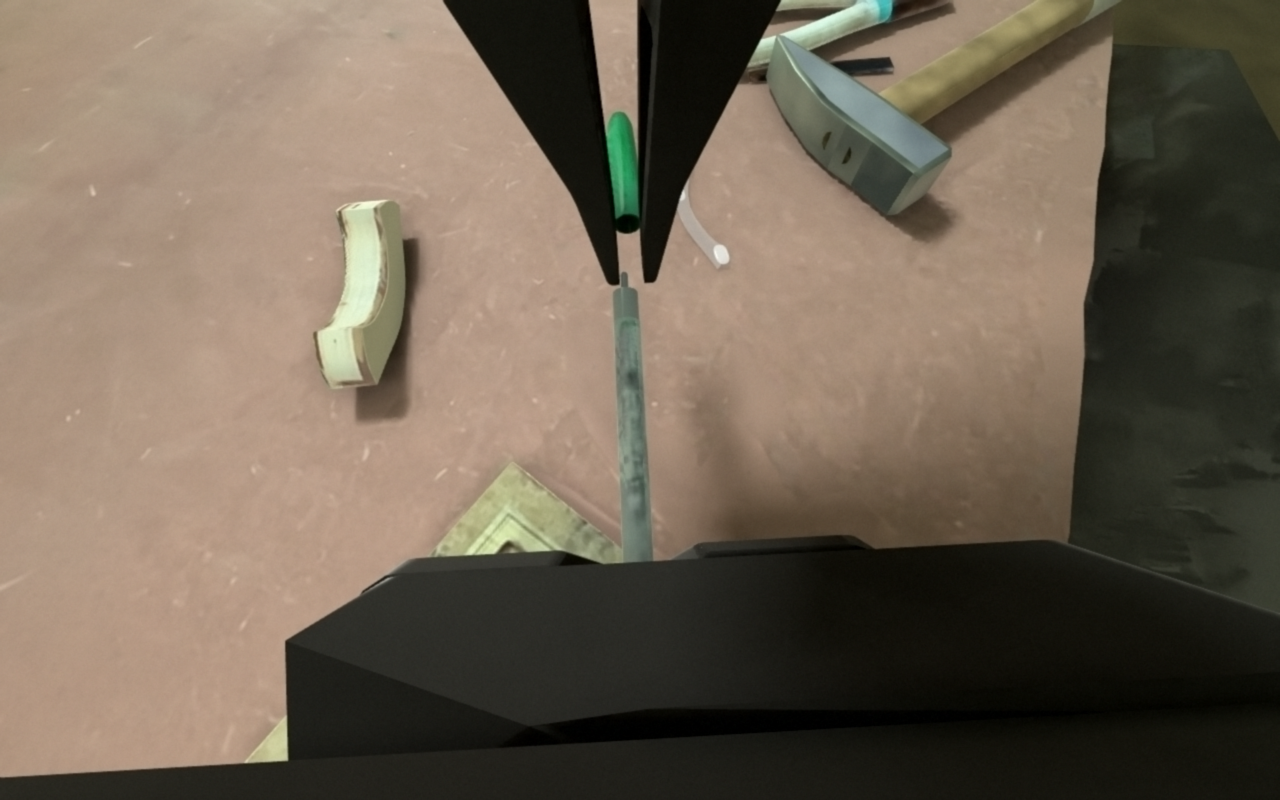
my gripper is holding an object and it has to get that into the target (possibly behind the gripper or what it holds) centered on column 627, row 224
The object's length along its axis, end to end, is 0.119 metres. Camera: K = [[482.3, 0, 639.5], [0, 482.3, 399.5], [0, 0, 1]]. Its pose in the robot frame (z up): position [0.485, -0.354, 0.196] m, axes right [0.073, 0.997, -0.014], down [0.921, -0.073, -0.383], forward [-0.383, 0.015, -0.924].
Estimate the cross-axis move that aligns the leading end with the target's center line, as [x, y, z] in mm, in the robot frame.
[0.0, 2.1, -0.7]

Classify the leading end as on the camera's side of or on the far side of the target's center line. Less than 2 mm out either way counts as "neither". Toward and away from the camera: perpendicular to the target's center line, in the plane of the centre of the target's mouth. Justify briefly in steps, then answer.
Leading end at (624, 272), target at (627, 224)
Gap along the axis ≈ 18.3 mm
Pushed straight in, it lands at (620, 222)
Its miss has a component of 1.8 px towards the camera
Scale that way ≈ 2.37 px/mm
Offset = 1.8 / 2.37 = 0.8 mm
Answer: neither

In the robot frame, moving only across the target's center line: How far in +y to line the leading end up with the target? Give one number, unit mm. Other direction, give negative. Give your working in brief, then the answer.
Move right ≈ 2.1 mm, along [0.00, 1.00, 0.01]
Move away from the camera ≈ 0.8 mm, along [0.00, 0.01, -1.00]
y: 2.1 × 1.0 + 0.8 × 0.01 = 2.1 mm
Answer: 2.1

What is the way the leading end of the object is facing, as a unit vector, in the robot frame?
[-1.00, 0.02, 0.07]

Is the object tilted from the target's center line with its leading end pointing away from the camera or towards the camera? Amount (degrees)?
towards, 4°
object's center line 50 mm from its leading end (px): (632, 440)
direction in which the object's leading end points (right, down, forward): [-0.05, -0.95, 0.32]
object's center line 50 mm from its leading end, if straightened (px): (636, 436)
